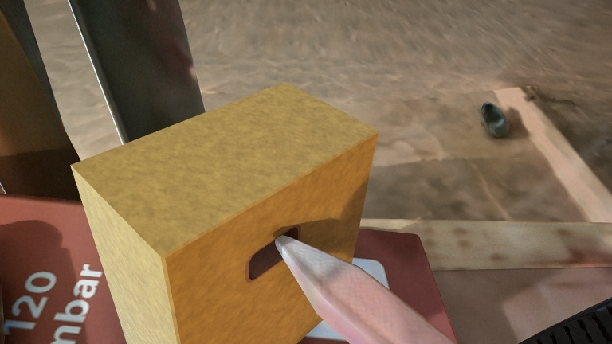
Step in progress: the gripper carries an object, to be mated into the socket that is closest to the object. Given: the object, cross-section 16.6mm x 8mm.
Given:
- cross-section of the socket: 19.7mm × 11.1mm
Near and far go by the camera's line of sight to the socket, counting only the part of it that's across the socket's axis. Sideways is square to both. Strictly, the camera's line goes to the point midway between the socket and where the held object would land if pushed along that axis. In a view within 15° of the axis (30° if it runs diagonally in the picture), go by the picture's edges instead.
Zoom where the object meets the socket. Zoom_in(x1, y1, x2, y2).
zoom_in(200, 104, 440, 344)
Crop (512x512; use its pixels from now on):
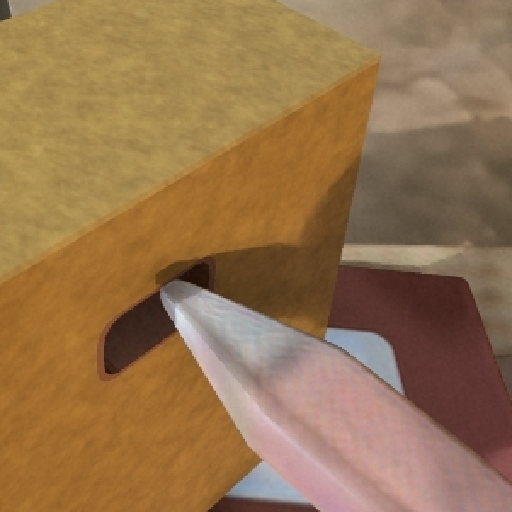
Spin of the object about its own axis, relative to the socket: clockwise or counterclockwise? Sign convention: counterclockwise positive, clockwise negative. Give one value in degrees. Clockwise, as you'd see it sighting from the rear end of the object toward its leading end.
-6
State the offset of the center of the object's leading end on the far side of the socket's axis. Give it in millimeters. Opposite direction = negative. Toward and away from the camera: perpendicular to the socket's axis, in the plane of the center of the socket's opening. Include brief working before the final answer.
Leading end at (166, 286), socket at (158, 317)
Gap along the axis ≈ 3.5 mm
Pushed straight in, it lands at (148, 271)
Its miss has a component of 36.9 px toward the camera
Scale that way ≈ 3.68 px/mm
Offset = 36.9 / 3.68 = 10.0 mm
Final answer: -10.0
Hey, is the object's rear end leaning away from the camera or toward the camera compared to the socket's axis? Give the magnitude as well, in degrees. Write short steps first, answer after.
If it were straight, the object would be seen about 61° from end-on
It's seen about 67° from end-on
Its rear end leans 67 - 61 = 6° away from the camera, so its leading end points toward the camera
Final answer: Away, 6°
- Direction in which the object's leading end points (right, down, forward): [-0.73, -0.53, 0.43]
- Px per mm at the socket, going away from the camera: 3.5
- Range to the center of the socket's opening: 13.3 cm
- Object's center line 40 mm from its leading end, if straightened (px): (427, 490)
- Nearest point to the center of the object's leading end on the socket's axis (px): (176, 332)
